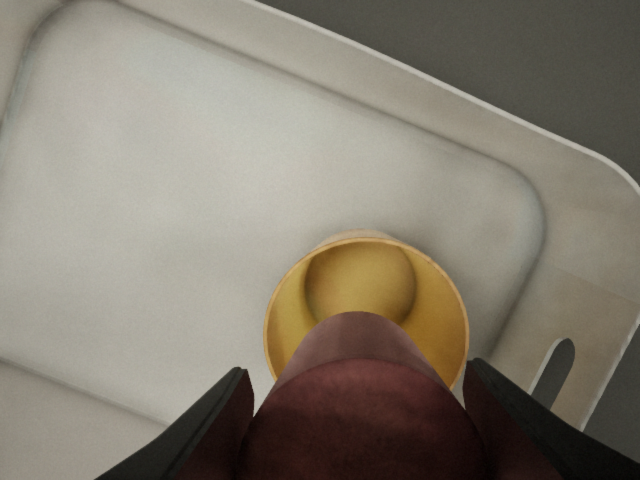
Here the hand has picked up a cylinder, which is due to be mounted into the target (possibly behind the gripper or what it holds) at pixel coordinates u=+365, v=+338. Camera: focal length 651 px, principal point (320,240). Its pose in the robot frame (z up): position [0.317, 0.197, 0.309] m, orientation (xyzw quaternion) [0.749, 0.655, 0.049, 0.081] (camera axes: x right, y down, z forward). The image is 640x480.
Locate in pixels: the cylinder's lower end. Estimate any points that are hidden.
(357,377)
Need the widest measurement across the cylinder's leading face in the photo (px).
135
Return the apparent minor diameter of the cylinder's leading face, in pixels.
132
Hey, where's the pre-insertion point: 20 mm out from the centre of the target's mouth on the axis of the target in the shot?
(367,358)
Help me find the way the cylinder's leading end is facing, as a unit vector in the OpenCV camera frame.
[0.05, 0.03, 1.00]
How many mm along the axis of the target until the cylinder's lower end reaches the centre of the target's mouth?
27 mm
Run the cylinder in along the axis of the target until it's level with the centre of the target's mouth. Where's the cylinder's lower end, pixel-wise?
(355,348)
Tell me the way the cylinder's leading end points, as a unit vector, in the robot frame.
[0.22, -0.01, -0.98]
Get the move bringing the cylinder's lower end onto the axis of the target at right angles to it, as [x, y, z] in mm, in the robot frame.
[-3.3, 4.2, 0.0]
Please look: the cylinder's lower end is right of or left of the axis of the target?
left
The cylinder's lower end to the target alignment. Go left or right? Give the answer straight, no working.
right
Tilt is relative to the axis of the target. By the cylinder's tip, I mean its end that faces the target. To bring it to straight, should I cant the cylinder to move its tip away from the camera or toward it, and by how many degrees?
Tip toward the camera, 13°
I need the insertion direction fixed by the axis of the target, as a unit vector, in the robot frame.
[0.00, 0.00, -1.00]
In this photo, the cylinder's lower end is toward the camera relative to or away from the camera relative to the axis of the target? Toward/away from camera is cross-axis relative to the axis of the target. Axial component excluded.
away
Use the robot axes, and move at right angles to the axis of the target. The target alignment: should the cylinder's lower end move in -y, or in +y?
+y
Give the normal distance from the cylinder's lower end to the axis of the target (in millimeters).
5
